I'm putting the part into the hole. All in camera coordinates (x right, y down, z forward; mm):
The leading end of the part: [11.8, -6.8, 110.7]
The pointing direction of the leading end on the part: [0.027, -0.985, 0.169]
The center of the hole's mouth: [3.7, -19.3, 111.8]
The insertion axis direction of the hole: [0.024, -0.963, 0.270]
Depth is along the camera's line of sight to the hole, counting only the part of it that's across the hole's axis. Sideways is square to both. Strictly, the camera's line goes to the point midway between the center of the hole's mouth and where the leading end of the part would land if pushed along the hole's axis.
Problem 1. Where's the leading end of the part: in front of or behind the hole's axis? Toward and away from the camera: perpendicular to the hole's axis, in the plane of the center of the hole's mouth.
Behind
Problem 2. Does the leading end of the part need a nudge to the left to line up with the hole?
Yes
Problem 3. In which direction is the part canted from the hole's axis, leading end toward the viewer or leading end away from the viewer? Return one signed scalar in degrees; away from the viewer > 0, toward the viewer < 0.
-6
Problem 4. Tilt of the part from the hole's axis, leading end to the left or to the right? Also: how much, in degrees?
Right, 1°
